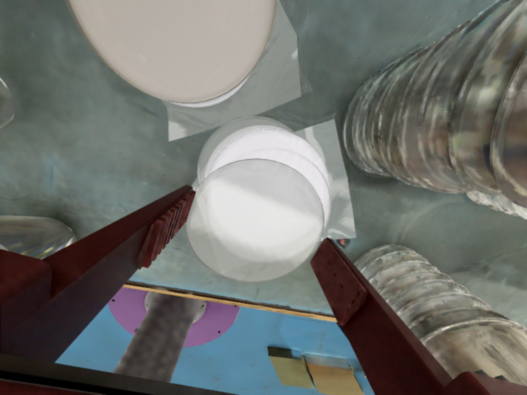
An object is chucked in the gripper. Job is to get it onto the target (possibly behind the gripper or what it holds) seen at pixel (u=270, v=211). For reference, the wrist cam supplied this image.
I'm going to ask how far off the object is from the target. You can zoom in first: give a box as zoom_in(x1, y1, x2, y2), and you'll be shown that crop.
zoom_in(110, 90, 370, 350)
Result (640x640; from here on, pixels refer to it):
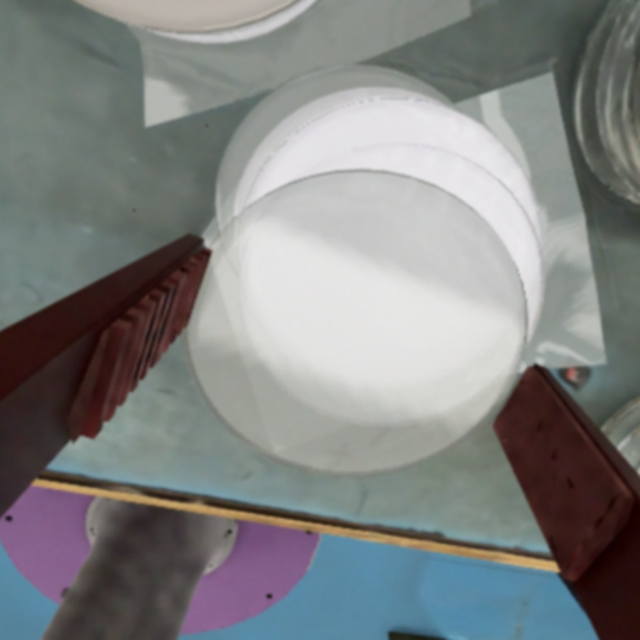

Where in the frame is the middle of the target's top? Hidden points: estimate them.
(395, 299)

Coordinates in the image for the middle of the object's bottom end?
(359, 338)

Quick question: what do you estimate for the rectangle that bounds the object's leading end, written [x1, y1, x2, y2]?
[187, 168, 524, 471]

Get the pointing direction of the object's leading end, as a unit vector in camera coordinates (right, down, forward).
[-0.06, -0.31, 0.95]

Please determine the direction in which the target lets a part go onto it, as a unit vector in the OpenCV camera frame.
[-0.07, -0.30, 0.95]

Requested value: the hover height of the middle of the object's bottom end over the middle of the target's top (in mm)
9.9

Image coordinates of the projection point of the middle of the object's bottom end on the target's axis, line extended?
(399, 314)

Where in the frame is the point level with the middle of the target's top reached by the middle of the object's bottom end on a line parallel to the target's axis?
(358, 321)

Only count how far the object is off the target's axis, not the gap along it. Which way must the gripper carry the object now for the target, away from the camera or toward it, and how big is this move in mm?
Toward the camera, 4.8 mm.

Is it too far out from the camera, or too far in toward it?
Too far out from the camera, 4.8 mm.

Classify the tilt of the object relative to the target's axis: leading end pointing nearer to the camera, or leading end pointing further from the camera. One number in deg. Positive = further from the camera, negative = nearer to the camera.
-0.2

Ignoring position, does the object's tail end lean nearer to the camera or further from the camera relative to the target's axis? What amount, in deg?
0.2 deg further
